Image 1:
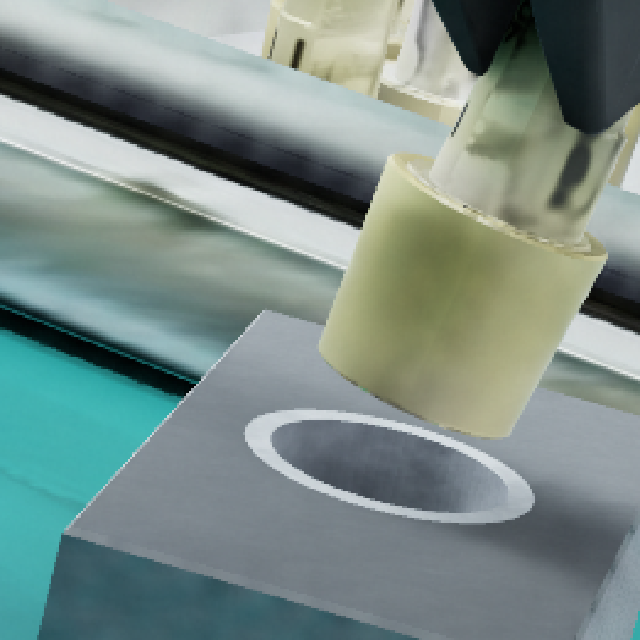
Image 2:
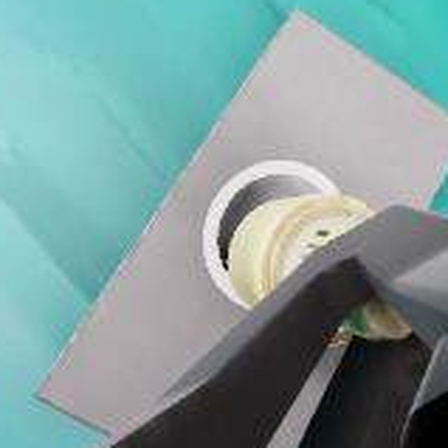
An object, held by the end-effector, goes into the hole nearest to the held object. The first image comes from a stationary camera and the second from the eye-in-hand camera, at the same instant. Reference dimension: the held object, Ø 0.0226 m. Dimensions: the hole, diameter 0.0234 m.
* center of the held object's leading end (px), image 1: [412, 391]
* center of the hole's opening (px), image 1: [389, 465]
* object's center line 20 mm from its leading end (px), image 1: [501, 199]
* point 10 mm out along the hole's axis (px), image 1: [414, 366]
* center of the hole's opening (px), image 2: [279, 235]
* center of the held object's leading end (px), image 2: [282, 256]
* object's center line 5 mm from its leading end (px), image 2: [292, 259]
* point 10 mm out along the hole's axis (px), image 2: [289, 238]
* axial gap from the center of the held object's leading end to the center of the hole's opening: 8 mm
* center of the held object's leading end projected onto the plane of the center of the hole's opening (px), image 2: [274, 252]
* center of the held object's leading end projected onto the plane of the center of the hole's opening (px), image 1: [391, 476]
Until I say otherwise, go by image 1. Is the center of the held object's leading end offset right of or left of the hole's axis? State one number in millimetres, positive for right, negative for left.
0
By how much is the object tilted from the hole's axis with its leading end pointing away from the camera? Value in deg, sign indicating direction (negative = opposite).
-4
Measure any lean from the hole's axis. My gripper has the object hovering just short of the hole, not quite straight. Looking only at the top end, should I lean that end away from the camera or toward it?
Toward the camera.
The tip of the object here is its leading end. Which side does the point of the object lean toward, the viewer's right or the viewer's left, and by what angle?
The viewer's left, 11°
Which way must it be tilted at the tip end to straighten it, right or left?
right
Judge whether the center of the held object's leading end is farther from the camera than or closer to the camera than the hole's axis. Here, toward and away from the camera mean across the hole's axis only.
closer
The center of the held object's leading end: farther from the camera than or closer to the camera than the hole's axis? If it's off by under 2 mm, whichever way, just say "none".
closer
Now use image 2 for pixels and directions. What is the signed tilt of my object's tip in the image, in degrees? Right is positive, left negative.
-11°
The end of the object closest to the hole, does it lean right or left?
It leans left.
